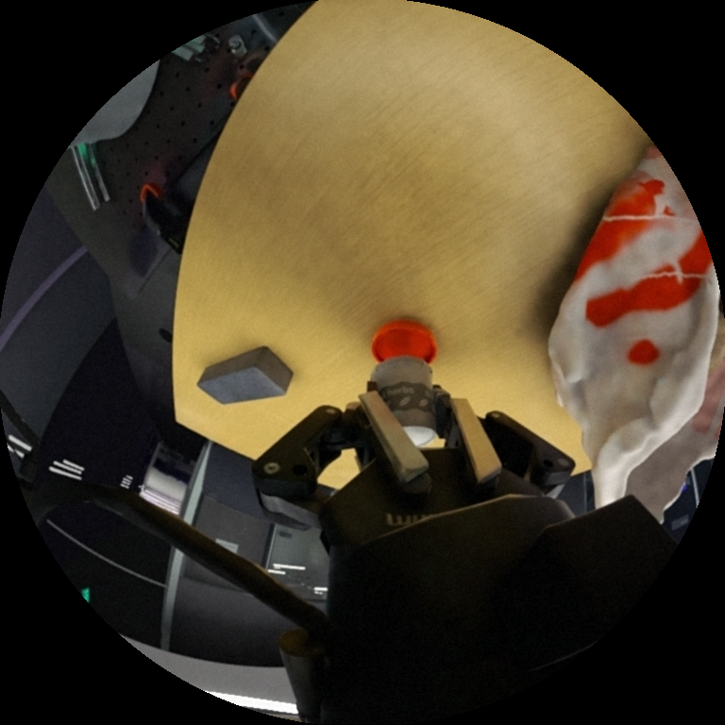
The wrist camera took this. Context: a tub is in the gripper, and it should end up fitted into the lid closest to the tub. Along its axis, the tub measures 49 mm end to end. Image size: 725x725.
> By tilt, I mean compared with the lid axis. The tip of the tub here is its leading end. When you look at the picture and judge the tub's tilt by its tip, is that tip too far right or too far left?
The tip is too far left.
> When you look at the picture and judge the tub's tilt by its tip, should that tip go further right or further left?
The tip should go further right.
